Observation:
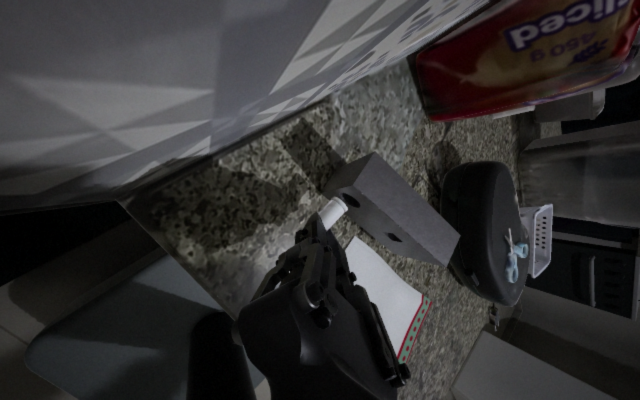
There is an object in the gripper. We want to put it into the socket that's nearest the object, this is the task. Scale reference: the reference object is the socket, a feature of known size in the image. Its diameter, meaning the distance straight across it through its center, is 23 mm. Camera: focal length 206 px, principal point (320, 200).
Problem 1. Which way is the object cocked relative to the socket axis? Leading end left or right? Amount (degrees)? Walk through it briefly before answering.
Leading end at (340, 202)
20 mm back along its center line: (326, 218)
If it were straight, that would be at (329, 220)
The difference has a component of 3.7 px left
At about 1.09 px/mm, that's 3.7 / 1.09 = 3.4 mm
Its tail end leans asin(3.4 / 20) = 10° that way, so its leading end points right
Final answer: right, 10°
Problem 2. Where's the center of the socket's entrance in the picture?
(349, 200)
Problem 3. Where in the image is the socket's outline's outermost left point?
(339, 193)
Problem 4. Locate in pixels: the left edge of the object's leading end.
(333, 196)
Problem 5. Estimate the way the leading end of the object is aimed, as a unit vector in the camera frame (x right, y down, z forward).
[0.69, -0.70, 0.20]
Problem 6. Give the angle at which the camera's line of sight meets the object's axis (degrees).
75°
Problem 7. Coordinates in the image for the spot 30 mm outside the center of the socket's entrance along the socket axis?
(332, 226)
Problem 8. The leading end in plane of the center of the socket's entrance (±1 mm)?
no
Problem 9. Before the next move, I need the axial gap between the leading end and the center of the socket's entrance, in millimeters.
6.6 mm
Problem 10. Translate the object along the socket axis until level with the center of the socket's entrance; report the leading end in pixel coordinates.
(344, 197)
